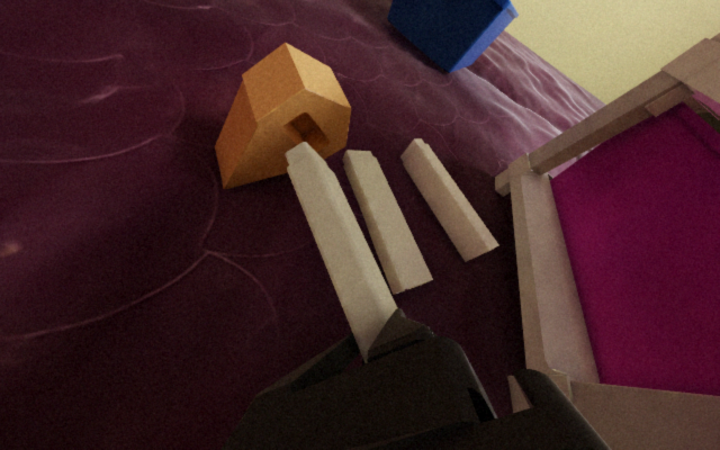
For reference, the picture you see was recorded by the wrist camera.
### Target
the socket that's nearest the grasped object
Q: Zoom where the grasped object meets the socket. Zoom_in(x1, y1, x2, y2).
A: zoom_in(190, 70, 520, 400)
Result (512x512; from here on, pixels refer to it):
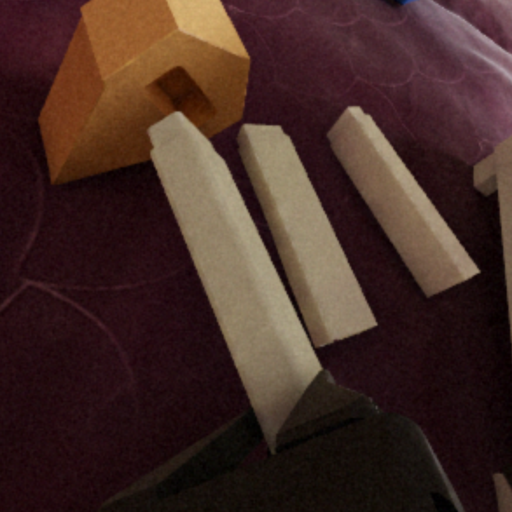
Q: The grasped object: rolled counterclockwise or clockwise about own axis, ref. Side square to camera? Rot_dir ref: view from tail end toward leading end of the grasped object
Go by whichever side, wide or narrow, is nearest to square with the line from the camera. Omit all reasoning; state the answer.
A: counterclockwise
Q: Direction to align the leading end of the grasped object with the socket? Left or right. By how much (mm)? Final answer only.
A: right, 6.6 mm
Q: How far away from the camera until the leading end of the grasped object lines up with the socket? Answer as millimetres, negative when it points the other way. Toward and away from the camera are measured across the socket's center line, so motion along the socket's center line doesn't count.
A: 6.6
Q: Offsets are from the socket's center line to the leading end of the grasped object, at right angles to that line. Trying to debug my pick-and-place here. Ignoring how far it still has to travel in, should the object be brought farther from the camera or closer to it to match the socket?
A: Farther
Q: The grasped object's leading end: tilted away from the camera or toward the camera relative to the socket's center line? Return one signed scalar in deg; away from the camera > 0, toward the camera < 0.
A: -4
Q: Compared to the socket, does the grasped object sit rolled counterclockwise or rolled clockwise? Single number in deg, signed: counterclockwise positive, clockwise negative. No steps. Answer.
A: -1
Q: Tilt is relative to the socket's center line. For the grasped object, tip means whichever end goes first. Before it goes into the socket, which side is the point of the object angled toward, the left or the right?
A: It's angled toward the left.
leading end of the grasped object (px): (181, 138)
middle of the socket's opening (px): (183, 102)
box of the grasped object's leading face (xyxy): [145, 109, 212, 160]
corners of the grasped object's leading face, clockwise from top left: (145, 130), (178, 109), (212, 144), (184, 160)
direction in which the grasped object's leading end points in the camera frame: [-0.41, -0.87, 0.26]
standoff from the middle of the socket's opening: 25.0 mm
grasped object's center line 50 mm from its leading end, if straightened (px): (218, 233)
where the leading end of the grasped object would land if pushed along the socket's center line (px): (166, 97)
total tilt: 5 deg
